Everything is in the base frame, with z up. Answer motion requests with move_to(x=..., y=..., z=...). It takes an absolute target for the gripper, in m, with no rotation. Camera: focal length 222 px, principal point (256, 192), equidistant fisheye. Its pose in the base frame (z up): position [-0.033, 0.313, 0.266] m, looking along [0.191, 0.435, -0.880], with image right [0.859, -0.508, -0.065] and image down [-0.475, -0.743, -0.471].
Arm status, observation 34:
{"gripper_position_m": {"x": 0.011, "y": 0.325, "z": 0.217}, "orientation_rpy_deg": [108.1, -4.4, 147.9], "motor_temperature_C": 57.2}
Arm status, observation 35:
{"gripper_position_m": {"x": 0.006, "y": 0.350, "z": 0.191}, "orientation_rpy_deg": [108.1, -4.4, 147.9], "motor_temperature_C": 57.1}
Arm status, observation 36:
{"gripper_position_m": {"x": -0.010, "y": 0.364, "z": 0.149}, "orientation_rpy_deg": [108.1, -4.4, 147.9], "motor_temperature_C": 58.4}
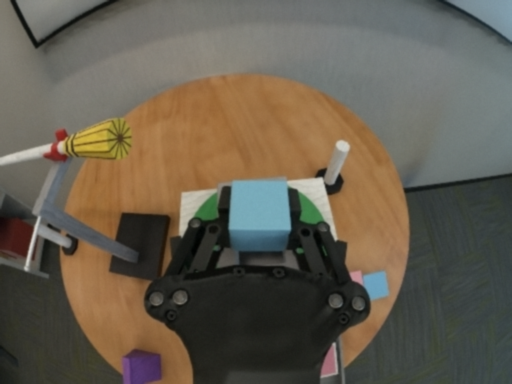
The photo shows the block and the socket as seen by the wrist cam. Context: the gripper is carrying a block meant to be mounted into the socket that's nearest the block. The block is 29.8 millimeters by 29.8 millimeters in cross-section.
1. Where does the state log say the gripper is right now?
{"x": -0.010, "y": 0.364, "z": 0.149}

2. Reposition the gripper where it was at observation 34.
move_to(x=0.011, y=0.325, z=0.217)
